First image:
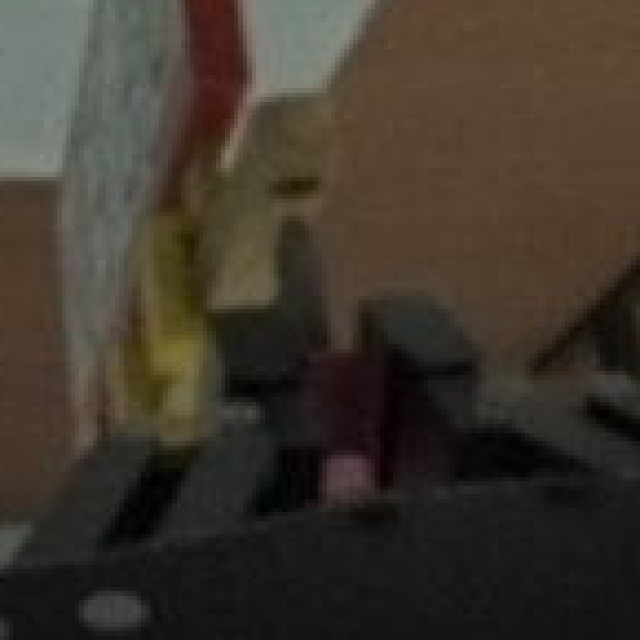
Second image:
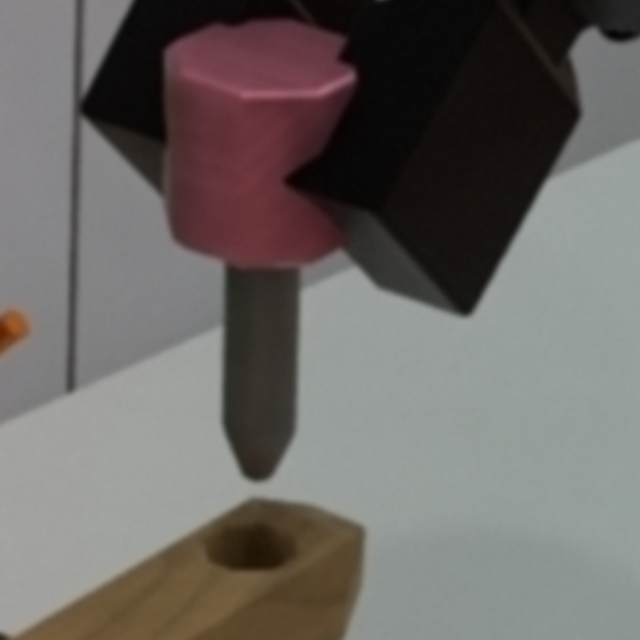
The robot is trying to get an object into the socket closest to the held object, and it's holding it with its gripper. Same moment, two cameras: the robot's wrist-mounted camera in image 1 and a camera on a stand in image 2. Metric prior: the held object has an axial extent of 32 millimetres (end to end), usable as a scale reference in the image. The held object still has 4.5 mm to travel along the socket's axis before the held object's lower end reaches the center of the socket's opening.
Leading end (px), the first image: [292, 216]
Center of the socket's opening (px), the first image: [291, 188]
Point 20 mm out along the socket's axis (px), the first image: [316, 347]
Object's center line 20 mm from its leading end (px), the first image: [311, 379]
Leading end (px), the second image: [257, 477]
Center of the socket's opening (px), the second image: [248, 548]
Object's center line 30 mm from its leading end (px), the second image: [267, 81]
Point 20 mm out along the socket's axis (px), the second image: [259, 295]
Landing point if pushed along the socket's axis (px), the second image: [255, 532]
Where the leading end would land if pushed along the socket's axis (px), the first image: [286, 181]

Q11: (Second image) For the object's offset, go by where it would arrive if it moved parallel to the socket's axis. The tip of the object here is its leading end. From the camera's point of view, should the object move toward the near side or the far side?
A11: Toward the near side.

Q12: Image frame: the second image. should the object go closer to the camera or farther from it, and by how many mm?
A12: closer to the camera, 2 mm

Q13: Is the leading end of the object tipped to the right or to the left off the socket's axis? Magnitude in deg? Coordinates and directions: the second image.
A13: Right, 1°
